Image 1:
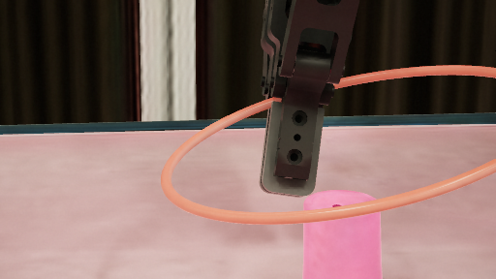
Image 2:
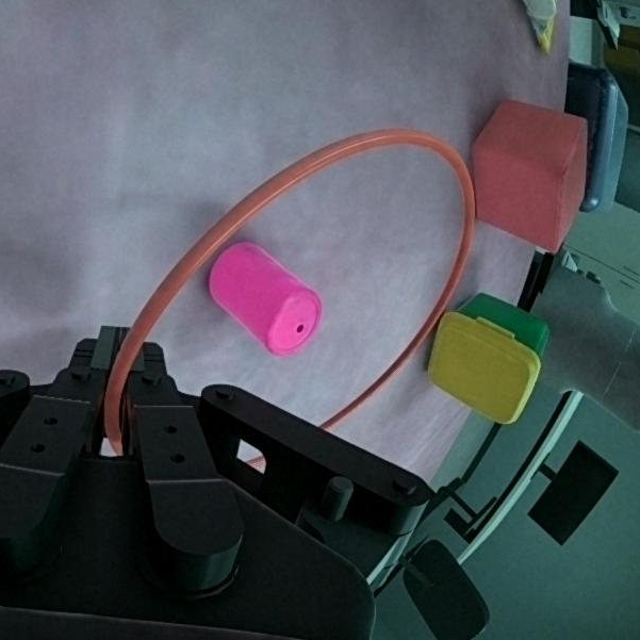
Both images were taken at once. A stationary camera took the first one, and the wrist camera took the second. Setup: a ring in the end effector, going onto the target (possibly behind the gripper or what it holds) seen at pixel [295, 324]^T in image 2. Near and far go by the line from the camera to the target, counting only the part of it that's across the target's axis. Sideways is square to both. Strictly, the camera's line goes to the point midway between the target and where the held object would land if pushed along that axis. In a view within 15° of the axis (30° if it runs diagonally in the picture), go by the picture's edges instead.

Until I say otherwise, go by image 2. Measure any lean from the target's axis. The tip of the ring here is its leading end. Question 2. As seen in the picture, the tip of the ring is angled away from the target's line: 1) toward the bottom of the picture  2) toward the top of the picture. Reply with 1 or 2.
2

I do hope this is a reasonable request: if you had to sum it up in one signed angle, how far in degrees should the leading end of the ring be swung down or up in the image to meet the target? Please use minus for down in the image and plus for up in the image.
-11°

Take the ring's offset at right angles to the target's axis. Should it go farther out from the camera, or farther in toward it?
Farther out from the camera, 11 mm.

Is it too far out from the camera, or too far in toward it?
Too far in toward the camera, 11 mm.

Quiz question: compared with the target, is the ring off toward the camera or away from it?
Toward it

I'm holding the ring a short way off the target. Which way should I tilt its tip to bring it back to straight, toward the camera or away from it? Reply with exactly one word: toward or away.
away

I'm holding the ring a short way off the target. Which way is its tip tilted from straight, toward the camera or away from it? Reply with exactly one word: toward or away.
toward
